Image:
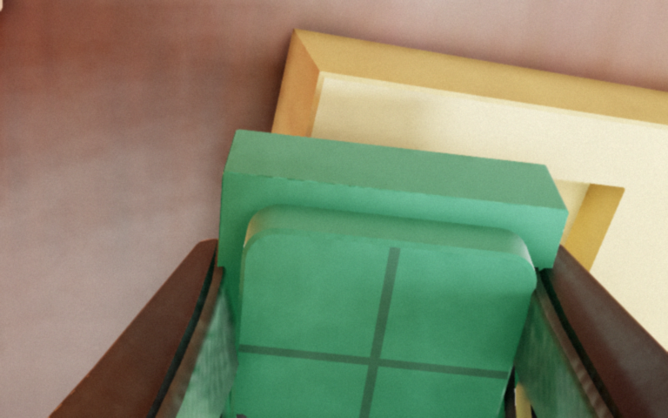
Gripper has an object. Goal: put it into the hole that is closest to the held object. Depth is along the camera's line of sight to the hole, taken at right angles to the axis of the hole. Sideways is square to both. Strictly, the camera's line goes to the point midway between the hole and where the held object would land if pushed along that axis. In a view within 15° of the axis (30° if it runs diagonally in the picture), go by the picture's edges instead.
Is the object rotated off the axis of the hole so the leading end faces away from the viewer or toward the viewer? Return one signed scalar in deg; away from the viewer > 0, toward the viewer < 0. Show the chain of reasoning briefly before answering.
Leading end at (370, 276)
10 mm back along its center line: (373, 334)
If it were straight, that would be at (397, 332)
The difference has a component of 8.9 px toward the viewer
At about 7.81 px/mm, that's 8.9 / 7.81 = 1.1 mm
Its tail end leans asin(1.1 / 10) = 6° that way, so its leading end points away from the viewer
Answer: +6

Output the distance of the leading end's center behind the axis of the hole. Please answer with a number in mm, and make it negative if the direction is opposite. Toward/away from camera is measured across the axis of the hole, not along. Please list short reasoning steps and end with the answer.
Leading end at (370, 276), hole at (481, 279)
Gap along the axis ≈ 25.6 mm
Pushed straight in, it lands at (321, 172)
Its miss has a component of 173.0 px toward the viewer
Scale that way ≈ 5.6 px/mm
Offset = 173.0 / 5.6 = 30.9 mm
Answer: -30.9

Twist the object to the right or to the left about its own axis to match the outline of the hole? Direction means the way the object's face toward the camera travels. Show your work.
Across its leading end, its midline runs from (226, 261) to (512, 291)
Matched to the hole, that would run from (228, 246) to (507, 305)
So it's rolled about 7° to the left
Answer: Right

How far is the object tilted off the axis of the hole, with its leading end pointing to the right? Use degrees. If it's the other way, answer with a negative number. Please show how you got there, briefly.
Leading end at (370, 276)
10 mm back along its center line: (373, 334)
If it were straight, that would be at (397, 332)
The difference has a component of 21.2 px to the left
At about 10.17 px/mm, that's 21.2 / 10.17 = 2.1 mm
Its tail end leans asin(2.1 / 10) = 12° that way, so its leading end points to the right
Answer: +12

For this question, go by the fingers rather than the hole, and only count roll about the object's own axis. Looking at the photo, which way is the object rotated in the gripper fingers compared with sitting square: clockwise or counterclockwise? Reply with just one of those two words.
clockwise

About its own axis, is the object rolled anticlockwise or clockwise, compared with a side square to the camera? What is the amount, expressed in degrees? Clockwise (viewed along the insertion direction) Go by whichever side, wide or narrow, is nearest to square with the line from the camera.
Clockwise, 10 degrees
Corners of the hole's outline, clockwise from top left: (404, 160), (626, 187), (544, 375), (343, 368)
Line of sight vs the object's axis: 34 degrees
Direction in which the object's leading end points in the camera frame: [0.02, -0.49, 0.87]
